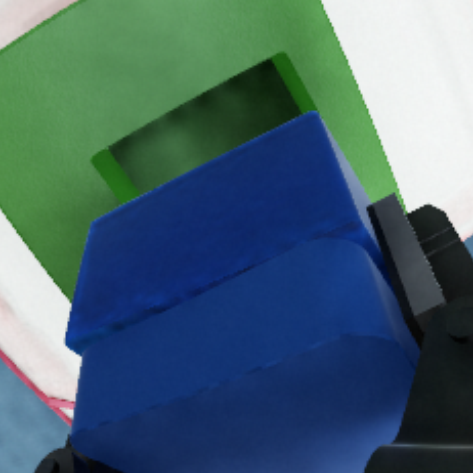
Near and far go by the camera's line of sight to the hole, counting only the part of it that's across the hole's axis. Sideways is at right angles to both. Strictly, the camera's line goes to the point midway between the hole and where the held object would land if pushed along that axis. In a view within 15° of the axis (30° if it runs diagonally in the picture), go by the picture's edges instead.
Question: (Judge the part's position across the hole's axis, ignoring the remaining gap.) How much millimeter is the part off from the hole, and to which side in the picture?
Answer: 3 mm to the left
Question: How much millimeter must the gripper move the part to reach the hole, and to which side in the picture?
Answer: 3 mm to the right
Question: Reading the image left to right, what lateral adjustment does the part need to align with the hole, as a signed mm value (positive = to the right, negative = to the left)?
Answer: +3 mm
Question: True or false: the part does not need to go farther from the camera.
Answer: True
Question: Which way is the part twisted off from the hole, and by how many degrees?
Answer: Counterclockwise, 3°
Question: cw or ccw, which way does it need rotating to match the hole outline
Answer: cw
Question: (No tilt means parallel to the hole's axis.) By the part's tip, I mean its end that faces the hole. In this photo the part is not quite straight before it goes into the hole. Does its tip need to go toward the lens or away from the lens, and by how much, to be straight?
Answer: Away from the lens, 13°
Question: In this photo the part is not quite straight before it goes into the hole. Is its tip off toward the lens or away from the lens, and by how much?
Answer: Toward the lens, 13°
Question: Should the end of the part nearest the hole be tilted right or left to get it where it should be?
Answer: left
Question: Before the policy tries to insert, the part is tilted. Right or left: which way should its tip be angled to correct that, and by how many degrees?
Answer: Left, 12 degrees
